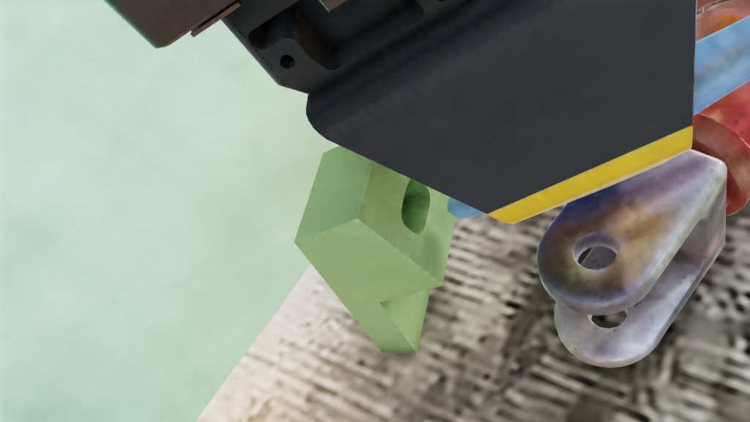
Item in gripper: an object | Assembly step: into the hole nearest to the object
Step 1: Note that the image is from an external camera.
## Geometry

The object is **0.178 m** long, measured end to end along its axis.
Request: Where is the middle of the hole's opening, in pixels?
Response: (416, 205)

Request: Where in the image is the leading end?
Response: (448, 210)

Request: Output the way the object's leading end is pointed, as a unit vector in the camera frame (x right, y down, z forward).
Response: [-0.77, 0.44, 0.47]

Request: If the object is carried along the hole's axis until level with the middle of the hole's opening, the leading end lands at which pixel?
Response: (434, 215)

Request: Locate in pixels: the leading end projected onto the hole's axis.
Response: (430, 200)

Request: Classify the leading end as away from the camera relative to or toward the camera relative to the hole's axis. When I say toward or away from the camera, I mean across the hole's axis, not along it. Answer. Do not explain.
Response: Away

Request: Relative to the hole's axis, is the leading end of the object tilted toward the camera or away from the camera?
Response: Toward

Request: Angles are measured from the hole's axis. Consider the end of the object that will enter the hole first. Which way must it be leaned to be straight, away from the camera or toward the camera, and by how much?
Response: Away from the camera, 12.8°

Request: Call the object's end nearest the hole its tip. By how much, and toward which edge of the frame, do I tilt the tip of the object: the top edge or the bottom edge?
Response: 8.5° toward the top edge

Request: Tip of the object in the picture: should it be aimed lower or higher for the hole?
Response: higher
